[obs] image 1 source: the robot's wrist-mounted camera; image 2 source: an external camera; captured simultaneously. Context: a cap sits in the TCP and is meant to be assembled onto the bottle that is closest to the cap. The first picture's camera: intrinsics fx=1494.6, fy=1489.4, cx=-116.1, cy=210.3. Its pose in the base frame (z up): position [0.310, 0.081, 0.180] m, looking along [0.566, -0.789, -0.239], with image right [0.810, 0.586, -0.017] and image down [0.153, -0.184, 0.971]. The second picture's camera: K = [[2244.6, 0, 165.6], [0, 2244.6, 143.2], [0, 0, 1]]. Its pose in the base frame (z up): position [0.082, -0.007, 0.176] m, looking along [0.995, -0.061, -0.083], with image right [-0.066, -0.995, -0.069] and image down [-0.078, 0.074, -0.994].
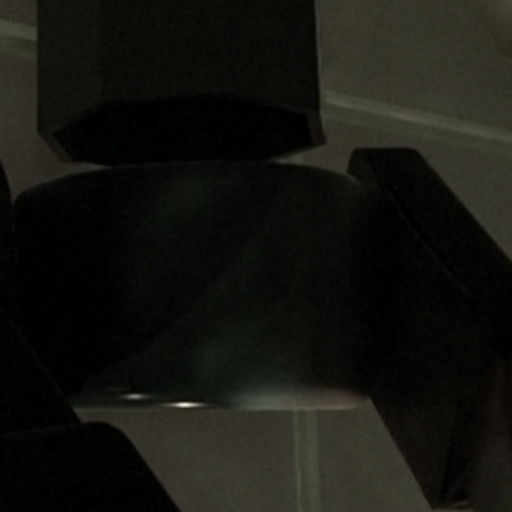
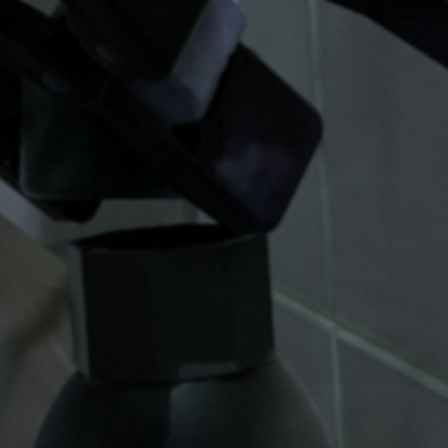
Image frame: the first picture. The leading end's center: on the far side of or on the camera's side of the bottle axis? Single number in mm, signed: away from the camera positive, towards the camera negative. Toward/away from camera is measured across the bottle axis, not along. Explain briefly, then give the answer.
The first picture: leading end at (185, 183), bottle at (184, 139)
The second picture: leading end at (139, 199), bottle at (164, 236)
Let g be the gap along the axis, d the offset away from the first picture's camera, and s the offset to the right in the first picture
s ≈ -0.1 mm
In the first picture it looks 4.6 mm out along the axis: 0.96 g + 0.28 d = 4.6
In the second picture it looks -3.5 mm across the axis (right is positive): 0.63 d - 0.77 s = -3.5
Solving: g = 6.4 mm, d = -5.7 mm
Answer: -5.7
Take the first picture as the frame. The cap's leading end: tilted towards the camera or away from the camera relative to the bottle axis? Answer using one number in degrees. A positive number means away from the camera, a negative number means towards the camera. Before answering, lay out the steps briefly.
If it were straight, the cap would be seen about 75° from end-on
It's seen about 83° from end-on
Its rear end leans 83 - 75 = 8° away from the camera, so its leading end points towards the camera
Answer: -8
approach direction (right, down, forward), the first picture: [0.02, -0.97, 0.24]
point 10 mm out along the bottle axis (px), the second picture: (160, 172)
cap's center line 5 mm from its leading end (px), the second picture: (139, 166)
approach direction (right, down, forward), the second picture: [0.07, 0.99, 0.08]
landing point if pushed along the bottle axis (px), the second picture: (142, 241)
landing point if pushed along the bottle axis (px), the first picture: (183, 124)
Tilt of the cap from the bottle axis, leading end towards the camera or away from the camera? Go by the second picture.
towards
